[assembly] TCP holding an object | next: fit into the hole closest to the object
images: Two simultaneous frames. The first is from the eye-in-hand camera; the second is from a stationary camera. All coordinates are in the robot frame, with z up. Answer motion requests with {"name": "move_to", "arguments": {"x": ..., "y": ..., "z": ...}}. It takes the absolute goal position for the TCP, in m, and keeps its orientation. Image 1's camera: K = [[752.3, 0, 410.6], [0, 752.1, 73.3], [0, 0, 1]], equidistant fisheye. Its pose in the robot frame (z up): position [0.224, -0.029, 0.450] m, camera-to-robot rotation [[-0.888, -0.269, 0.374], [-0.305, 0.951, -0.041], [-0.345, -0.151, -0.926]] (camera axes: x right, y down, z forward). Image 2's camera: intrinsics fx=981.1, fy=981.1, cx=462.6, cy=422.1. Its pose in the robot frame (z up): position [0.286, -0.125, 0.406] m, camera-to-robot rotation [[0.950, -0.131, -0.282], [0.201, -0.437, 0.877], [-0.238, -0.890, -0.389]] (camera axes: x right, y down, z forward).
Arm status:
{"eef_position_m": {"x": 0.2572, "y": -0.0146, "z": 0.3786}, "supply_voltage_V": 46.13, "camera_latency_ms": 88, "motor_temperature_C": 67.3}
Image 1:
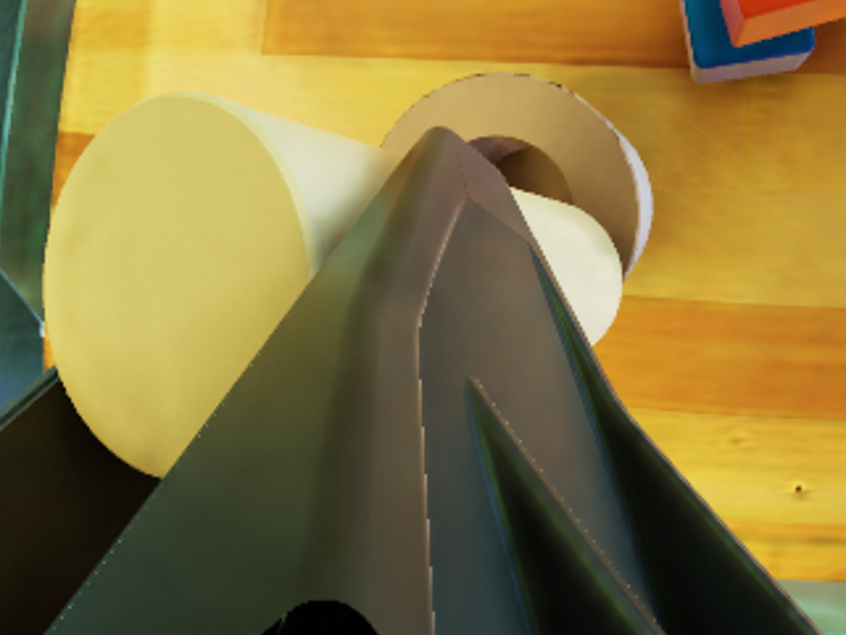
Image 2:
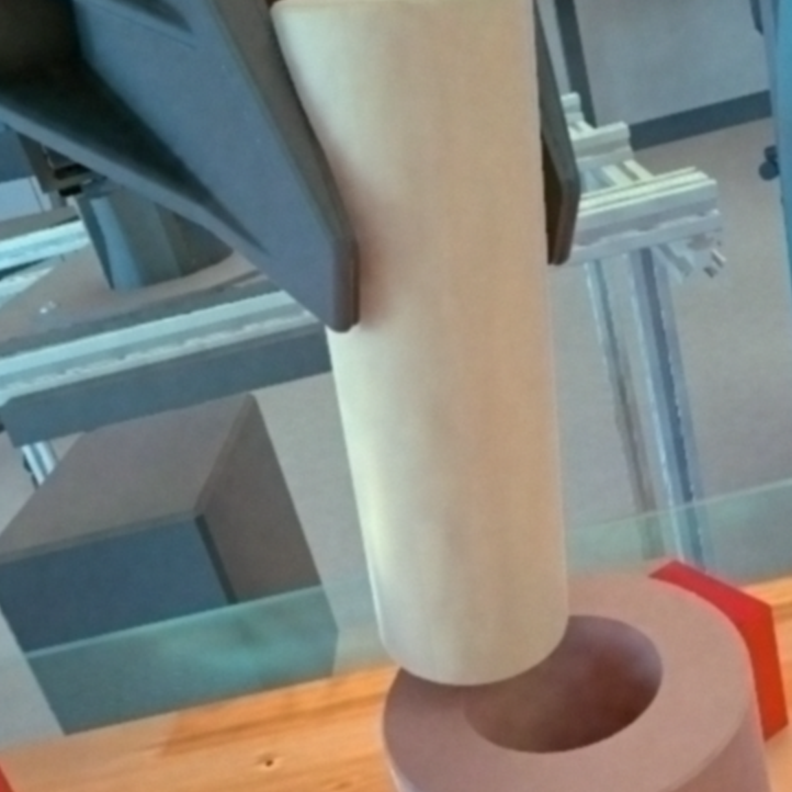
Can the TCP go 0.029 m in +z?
{"name": "move_to", "arguments": {"x": 0.2572, "y": -0.0146, "z": 0.4076}}
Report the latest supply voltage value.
46.13 V
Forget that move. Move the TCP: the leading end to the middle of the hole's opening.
{"name": "move_to", "arguments": {"x": 0.2704, "y": -0.0226, "z": 0.3733}}
